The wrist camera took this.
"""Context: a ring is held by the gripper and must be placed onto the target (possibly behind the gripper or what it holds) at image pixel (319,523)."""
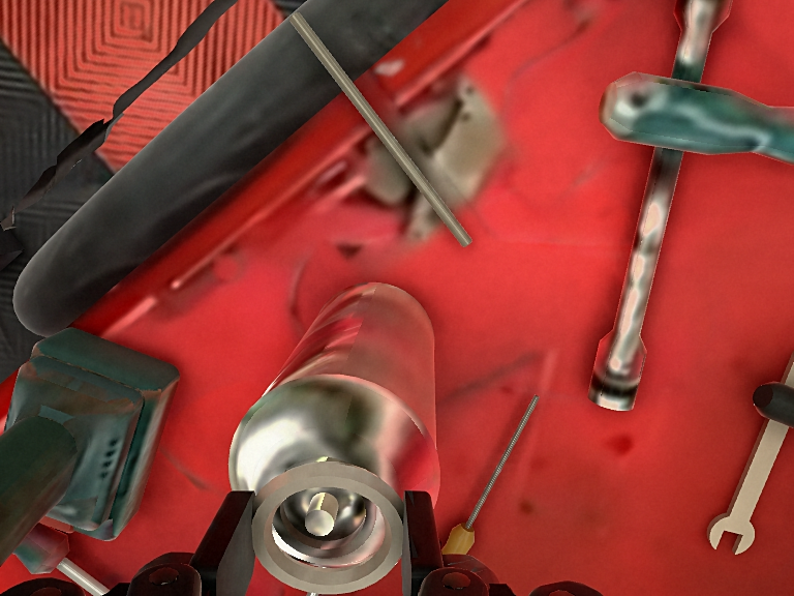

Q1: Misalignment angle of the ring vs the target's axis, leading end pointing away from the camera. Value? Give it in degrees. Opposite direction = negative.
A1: -9
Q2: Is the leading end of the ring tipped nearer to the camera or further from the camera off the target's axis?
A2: nearer
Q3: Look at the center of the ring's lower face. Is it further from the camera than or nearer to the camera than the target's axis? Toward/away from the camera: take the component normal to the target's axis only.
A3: nearer
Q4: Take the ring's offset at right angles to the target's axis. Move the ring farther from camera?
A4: Yes
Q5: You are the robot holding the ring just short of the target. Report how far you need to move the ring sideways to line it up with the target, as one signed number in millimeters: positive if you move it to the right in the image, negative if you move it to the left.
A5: -2.6 mm
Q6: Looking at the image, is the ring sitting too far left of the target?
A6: No
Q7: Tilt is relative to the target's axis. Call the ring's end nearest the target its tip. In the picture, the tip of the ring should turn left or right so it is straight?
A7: right
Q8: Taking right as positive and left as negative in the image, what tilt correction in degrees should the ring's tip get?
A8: 6°
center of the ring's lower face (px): [329, 521]
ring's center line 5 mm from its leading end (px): [328, 536]
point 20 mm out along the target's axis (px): [304, 571]
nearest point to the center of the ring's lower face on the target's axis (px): [314, 537]
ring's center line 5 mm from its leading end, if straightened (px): [326, 533]
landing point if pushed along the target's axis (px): [333, 508]
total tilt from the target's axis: 11°
